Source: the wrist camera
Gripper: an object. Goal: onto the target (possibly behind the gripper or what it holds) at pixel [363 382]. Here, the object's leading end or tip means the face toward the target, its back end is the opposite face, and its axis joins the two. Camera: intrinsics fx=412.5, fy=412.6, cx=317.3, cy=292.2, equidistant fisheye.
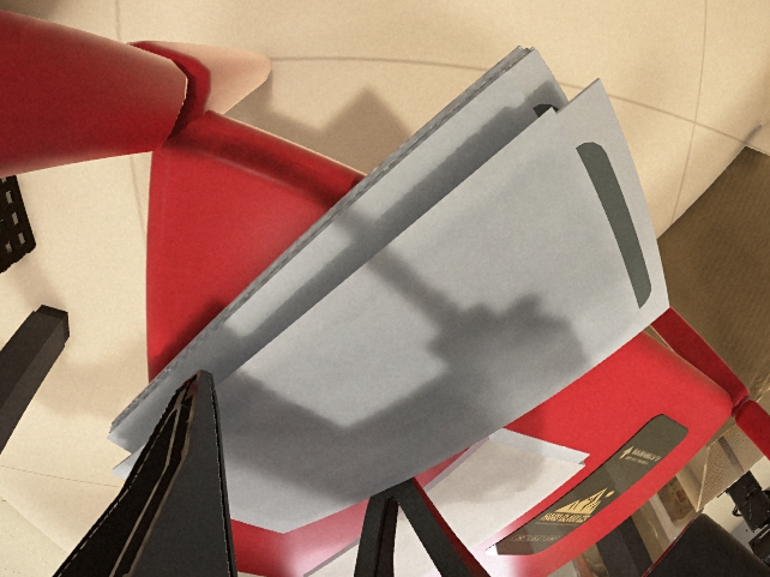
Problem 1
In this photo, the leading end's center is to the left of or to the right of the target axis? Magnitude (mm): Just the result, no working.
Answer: Right, 4.4 mm
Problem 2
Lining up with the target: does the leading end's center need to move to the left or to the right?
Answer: Left
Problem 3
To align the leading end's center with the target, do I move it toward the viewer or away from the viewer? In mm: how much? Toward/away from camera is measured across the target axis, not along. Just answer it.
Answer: Toward, 4.3 mm
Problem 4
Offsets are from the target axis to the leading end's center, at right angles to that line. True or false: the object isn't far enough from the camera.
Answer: False
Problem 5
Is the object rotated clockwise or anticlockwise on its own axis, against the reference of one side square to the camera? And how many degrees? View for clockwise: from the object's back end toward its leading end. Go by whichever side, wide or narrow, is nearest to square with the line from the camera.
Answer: Anticlockwise, 30°
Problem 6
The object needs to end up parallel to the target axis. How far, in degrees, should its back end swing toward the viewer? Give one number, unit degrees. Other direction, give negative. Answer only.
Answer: 6
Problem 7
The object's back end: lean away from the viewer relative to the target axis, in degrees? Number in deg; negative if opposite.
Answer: 6
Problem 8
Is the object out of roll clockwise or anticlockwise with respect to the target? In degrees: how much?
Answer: 0°
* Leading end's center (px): (384, 411)
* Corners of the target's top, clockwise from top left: (103, 439), (528, 53), (643, 288), (274, 526)
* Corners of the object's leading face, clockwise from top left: (112, 468), (597, 77), (668, 305), (283, 530)
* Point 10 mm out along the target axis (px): (367, 408)
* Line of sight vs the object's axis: 56°
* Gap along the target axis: 8.8 mm
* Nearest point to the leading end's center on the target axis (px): (366, 404)
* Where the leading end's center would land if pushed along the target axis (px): (379, 390)
